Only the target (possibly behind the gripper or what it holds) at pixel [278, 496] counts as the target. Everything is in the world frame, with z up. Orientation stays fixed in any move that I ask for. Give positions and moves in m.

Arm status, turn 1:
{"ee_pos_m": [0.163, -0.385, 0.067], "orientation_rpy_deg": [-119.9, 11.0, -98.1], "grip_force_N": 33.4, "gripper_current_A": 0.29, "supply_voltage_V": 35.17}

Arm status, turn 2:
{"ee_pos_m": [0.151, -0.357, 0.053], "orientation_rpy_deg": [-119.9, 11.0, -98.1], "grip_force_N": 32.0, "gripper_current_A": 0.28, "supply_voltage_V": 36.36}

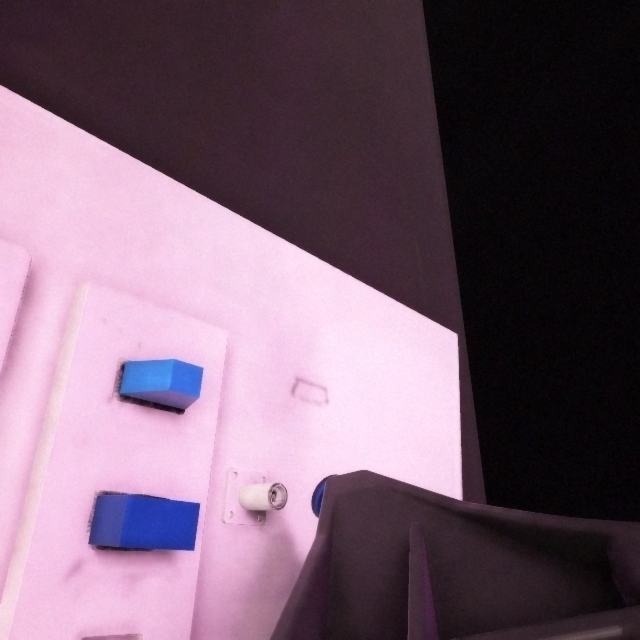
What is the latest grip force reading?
32.0 N
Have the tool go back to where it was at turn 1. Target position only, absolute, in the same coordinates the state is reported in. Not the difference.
[0.163, -0.385, 0.067]
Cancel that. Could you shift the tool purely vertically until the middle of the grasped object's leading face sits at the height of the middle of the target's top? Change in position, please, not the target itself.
[0.000, 0.000, -0.022]
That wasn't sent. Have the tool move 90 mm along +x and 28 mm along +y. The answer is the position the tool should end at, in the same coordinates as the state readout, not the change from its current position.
[0.241, -0.329, 0.053]
